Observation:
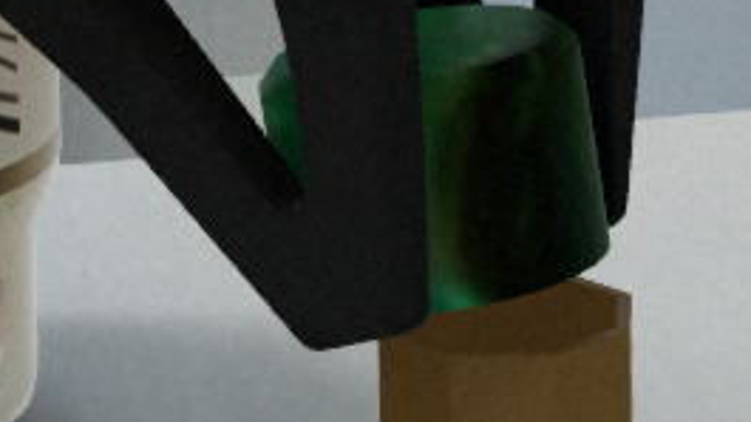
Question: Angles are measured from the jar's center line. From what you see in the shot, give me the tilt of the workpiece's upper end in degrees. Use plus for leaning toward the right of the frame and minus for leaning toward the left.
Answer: -6°
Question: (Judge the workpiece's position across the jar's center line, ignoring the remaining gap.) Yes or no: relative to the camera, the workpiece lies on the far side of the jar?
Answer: No
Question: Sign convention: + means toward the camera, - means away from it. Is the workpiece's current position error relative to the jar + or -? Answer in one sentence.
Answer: The error is +.
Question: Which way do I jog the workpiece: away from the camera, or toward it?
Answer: away
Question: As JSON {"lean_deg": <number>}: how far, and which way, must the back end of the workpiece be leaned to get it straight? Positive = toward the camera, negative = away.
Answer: {"lean_deg": 3}
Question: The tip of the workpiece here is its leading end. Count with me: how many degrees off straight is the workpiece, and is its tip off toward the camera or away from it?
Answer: 3 degrees, toward the camera.
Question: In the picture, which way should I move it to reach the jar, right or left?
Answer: right
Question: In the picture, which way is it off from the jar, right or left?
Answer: left
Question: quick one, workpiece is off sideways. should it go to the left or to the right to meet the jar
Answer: to the right
